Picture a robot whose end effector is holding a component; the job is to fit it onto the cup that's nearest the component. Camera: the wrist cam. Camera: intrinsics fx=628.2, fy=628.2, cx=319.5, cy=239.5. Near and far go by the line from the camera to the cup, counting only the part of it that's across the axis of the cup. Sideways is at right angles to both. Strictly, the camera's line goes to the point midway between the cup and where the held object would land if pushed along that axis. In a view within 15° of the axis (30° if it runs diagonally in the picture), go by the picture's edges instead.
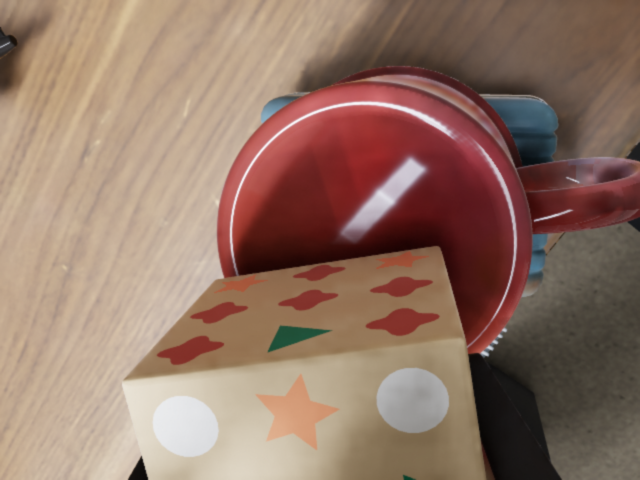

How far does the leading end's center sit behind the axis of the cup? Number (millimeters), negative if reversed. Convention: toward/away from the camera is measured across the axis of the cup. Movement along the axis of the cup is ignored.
29.3
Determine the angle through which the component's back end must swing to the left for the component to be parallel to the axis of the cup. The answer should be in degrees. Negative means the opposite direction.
5
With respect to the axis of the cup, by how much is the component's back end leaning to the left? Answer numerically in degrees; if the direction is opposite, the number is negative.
-5
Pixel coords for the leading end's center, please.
[344, 367]
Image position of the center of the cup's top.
[365, 246]
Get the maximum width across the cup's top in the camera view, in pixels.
321 px
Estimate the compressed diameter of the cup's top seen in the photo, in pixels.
306 px
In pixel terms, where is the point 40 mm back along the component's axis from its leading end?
[327, 457]
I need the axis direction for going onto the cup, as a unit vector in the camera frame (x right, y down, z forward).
[0.21, -0.23, 0.95]
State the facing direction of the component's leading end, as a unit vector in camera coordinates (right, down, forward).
[0.12, -0.24, 0.96]
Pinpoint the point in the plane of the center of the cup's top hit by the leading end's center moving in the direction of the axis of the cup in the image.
[349, 355]
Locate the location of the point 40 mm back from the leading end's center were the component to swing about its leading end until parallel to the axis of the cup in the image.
[309, 455]
